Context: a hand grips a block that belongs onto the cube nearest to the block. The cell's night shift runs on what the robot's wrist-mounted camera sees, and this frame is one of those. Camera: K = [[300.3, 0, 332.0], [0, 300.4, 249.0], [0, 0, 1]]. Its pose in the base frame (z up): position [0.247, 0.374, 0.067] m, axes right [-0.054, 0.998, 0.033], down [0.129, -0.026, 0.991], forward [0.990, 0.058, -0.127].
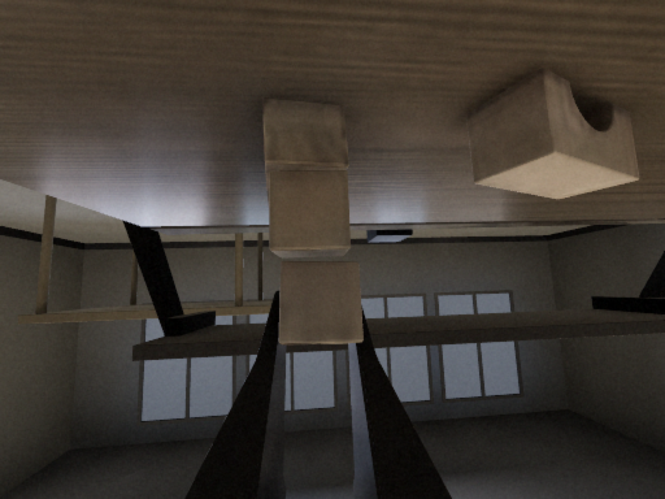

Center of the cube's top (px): (311, 254)
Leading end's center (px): (317, 270)
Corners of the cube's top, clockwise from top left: (268, 250), (352, 248), (344, 257), (279, 258)
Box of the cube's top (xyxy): [268, 248, 352, 258]
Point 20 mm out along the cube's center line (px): (312, 304)
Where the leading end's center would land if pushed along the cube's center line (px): (316, 255)

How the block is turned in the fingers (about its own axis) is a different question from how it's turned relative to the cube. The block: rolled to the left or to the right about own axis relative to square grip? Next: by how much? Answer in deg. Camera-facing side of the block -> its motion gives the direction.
Right, 6 degrees

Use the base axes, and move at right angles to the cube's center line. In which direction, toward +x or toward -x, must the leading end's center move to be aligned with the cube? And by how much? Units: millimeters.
Can't tell exactly from this view: somewhere between 11.0 mm -x and 8.0 mm +x. A closer look or another angle would help.

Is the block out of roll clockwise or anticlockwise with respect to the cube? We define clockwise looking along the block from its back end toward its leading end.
Clockwise

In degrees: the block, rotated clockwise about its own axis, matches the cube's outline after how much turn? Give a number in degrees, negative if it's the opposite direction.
-5

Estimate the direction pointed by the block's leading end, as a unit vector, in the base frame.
[0.19, 0.02, -0.98]

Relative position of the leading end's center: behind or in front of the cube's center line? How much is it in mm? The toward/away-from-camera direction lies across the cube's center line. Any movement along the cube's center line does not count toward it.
Hard to tell from this view: somewhere between 11.0 mm in front and 8.0 mm behind. A closer look or another angle would help.

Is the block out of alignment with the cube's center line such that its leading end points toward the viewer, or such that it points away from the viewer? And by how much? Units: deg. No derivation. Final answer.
Away, 11 degrees

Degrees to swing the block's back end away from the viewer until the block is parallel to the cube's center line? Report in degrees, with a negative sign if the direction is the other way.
11

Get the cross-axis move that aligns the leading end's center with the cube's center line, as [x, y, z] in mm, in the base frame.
[-4.2, -2.2, 0.0]

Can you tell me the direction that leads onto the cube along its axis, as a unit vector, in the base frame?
[0.00, 0.00, -1.00]

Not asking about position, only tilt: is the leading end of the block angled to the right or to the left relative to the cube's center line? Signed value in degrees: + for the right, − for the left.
1

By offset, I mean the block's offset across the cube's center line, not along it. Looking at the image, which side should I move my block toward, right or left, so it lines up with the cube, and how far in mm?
Left, 2.2 mm

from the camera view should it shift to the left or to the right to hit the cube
to the left
